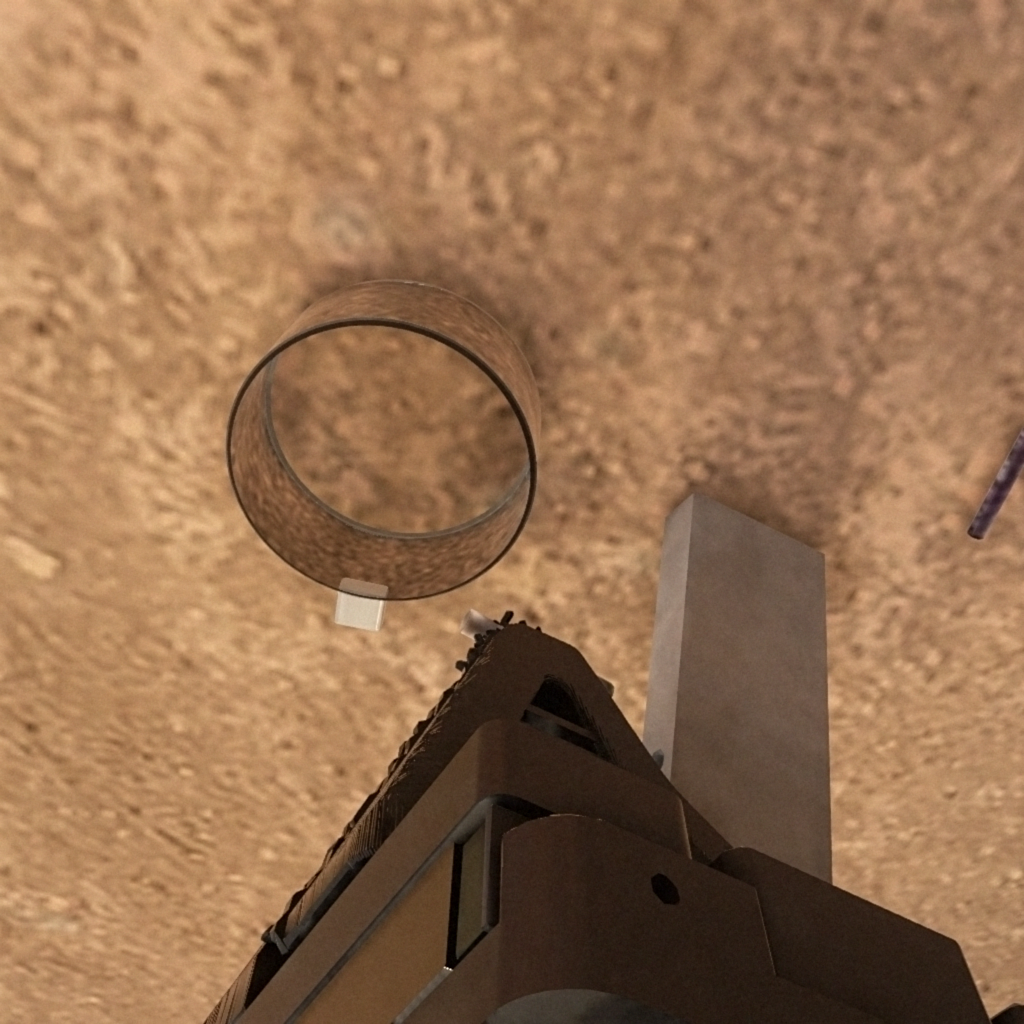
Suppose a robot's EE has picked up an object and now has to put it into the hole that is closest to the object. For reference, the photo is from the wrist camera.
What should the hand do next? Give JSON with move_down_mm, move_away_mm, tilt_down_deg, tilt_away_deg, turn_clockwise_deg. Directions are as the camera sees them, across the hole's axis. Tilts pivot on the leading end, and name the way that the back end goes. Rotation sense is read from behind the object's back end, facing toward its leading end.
{"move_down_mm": 8.0, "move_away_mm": 2.3, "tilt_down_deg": 5, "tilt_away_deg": -1, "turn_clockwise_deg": 0}
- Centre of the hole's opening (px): [656, 763]
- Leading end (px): [608, 695]
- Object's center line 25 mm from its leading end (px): [488, 632]
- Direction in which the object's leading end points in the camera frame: [0.85, 0.48, 0.23]
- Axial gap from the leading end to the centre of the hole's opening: 14.6 mm
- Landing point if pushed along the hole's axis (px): [676, 723]
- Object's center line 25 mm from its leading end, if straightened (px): [484, 644]
